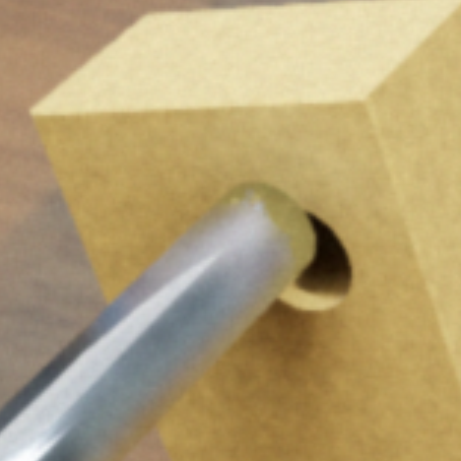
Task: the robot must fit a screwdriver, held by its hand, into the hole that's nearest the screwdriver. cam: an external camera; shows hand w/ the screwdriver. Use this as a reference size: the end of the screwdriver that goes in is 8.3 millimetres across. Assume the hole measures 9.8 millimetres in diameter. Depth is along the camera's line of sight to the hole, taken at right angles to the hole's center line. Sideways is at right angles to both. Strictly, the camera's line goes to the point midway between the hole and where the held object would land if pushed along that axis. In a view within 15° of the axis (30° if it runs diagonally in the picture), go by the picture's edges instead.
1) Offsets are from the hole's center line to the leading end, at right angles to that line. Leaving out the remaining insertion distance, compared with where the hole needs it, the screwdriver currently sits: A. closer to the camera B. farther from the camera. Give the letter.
A
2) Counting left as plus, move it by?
-3 mm
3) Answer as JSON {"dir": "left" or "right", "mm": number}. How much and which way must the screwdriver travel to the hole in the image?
{"dir": "right", "mm": 3}
